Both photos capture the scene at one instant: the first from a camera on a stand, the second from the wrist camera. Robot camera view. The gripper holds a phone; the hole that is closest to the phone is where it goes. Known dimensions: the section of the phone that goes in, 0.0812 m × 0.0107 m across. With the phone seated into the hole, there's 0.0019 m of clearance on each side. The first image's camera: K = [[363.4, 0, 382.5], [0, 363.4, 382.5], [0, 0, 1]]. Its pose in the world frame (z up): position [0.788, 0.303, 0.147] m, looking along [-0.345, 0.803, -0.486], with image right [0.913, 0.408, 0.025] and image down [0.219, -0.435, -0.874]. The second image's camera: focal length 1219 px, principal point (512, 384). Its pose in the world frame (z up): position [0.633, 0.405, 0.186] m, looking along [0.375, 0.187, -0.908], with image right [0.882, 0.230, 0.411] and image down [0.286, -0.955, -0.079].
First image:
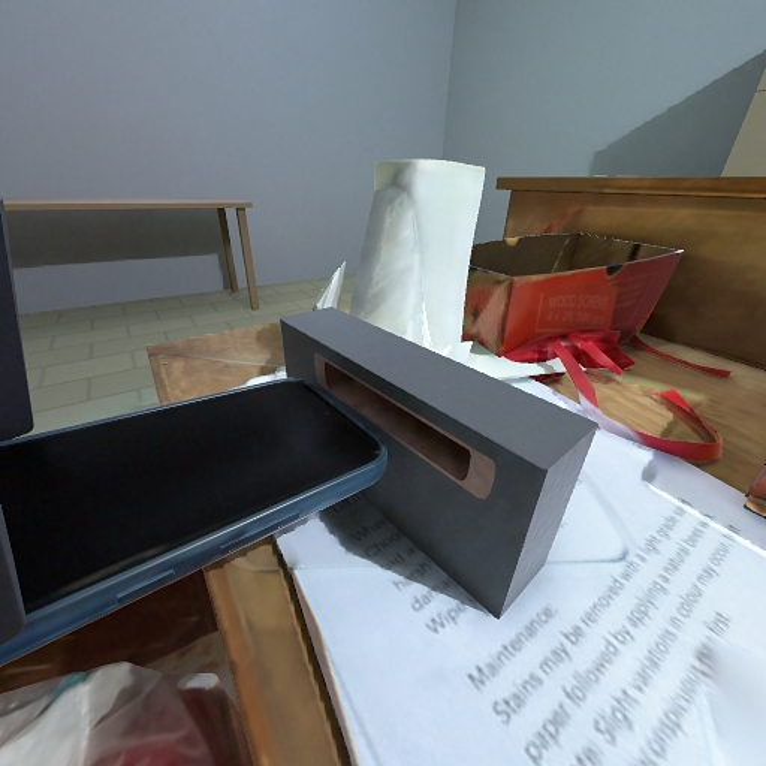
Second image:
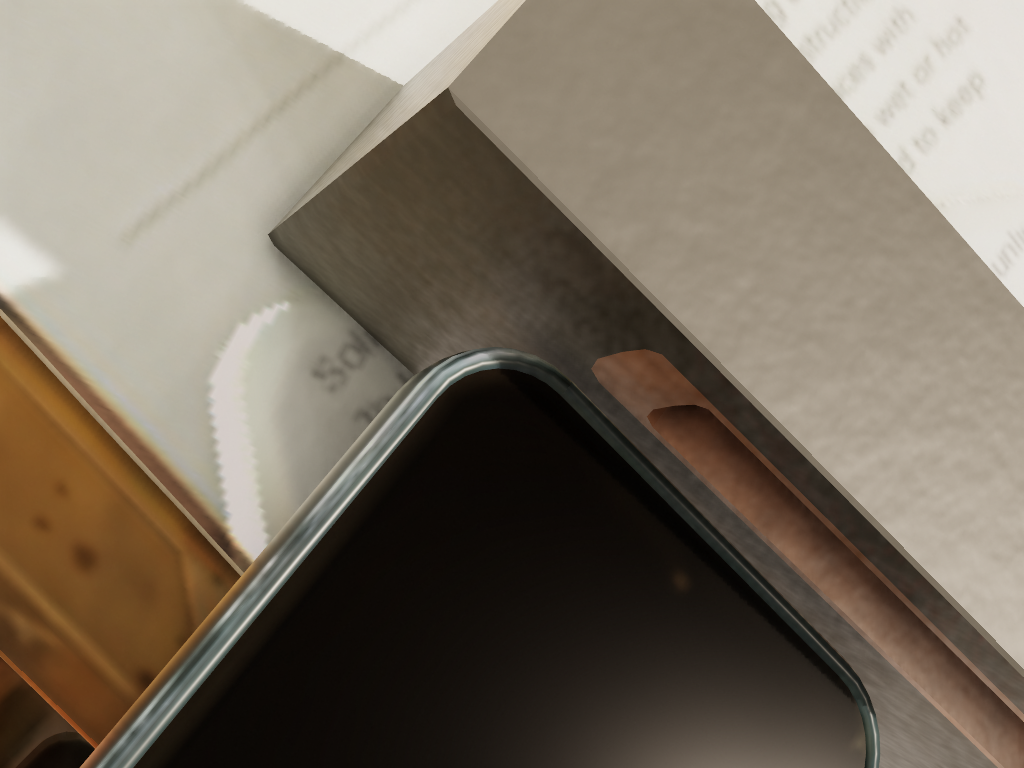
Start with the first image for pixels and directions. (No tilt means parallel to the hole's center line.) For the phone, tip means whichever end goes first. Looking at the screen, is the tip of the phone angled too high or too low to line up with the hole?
Too low

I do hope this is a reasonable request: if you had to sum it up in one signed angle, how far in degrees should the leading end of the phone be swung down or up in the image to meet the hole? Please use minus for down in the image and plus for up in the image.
+5°

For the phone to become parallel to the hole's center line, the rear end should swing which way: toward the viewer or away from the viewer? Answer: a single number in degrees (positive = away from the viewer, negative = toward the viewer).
2

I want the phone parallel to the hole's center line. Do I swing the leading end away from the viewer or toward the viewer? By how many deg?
2° toward

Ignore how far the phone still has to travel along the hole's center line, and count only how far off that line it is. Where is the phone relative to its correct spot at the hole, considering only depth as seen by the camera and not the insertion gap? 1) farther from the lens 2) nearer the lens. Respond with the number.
1

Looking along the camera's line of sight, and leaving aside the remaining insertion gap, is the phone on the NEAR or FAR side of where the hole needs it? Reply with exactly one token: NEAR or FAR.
FAR
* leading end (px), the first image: (343, 415)
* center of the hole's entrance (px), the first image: (383, 412)
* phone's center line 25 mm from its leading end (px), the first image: (293, 432)
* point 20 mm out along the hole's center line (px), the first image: (342, 431)
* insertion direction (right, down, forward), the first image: [0.75, -0.30, 0.58]
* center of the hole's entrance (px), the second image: (896, 631)
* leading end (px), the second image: (696, 524)
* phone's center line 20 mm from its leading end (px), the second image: (613, 651)
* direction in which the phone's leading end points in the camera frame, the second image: [0.57, -0.72, 0.41]
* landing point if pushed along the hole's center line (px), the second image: (709, 506)
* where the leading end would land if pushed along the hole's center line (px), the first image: (348, 413)
